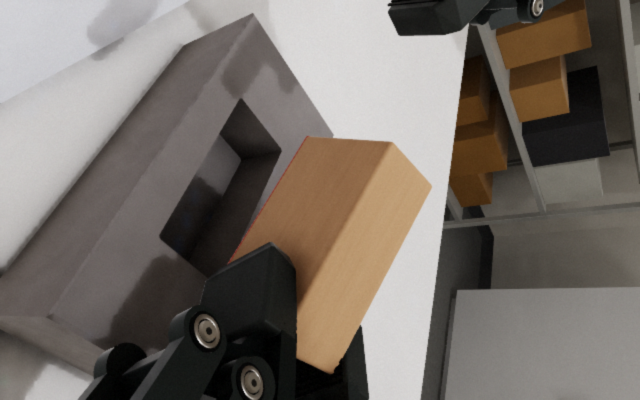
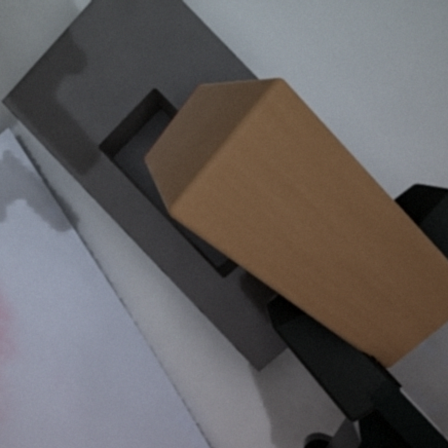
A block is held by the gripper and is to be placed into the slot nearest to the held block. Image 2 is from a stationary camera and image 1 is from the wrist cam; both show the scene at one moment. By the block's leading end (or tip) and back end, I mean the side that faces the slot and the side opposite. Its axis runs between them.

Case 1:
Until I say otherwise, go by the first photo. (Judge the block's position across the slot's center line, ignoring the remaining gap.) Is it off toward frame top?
No

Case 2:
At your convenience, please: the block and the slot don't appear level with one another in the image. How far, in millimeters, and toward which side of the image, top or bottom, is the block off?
Toward the bottom, 13.0 mm

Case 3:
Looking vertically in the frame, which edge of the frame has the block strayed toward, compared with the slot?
The bottom edge

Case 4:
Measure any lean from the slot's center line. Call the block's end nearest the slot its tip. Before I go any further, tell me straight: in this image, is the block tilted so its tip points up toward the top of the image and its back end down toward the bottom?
Yes

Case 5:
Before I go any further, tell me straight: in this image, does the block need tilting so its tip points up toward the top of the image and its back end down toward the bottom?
No

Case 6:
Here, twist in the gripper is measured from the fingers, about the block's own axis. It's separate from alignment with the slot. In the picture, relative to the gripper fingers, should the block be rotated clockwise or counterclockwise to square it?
It should be rotated clockwise.

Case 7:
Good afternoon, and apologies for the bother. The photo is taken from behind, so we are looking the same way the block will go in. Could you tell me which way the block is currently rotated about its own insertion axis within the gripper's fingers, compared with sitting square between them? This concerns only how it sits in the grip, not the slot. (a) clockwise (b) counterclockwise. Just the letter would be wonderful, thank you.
b

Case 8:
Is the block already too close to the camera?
Yes

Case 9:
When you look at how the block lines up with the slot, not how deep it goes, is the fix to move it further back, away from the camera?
Yes

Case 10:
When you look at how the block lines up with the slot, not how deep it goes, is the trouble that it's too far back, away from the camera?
No

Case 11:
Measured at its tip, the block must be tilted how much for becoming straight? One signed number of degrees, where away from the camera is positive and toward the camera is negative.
-21°

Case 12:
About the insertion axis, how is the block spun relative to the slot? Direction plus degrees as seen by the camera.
CCW 8°
